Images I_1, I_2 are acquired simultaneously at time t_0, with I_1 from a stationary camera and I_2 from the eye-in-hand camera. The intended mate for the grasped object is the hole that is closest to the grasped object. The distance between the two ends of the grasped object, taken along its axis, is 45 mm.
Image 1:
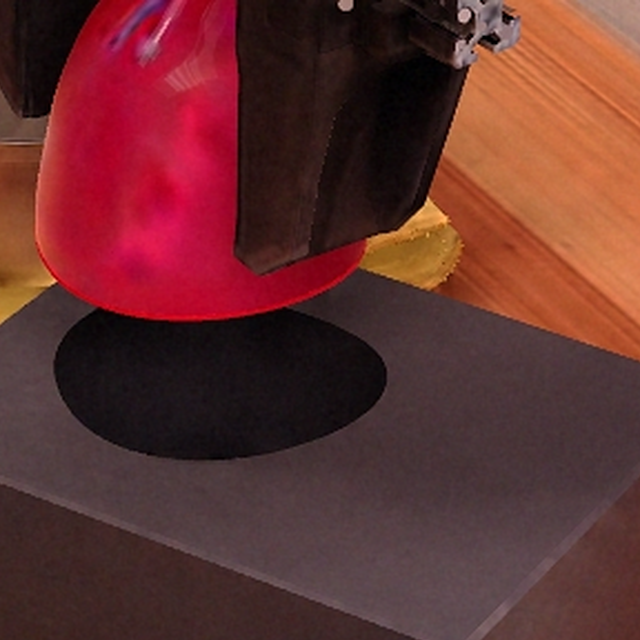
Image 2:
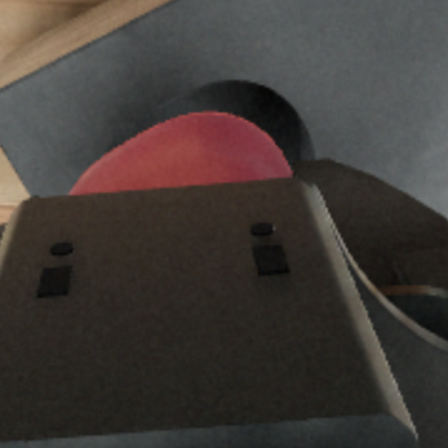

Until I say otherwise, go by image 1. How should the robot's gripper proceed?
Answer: Shift the grasped object 3 mm right and 4 mm towards the camera. Then push it straight in.
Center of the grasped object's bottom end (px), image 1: [199, 239]
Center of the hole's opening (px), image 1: [217, 372]
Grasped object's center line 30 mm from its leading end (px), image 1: [207, 31]
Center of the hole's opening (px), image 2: [211, 192]
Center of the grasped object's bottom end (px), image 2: [186, 230]
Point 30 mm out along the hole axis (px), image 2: [219, 256]
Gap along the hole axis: 18 mm
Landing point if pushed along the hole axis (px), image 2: [185, 194]
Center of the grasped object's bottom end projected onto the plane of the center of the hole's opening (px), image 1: [194, 356]
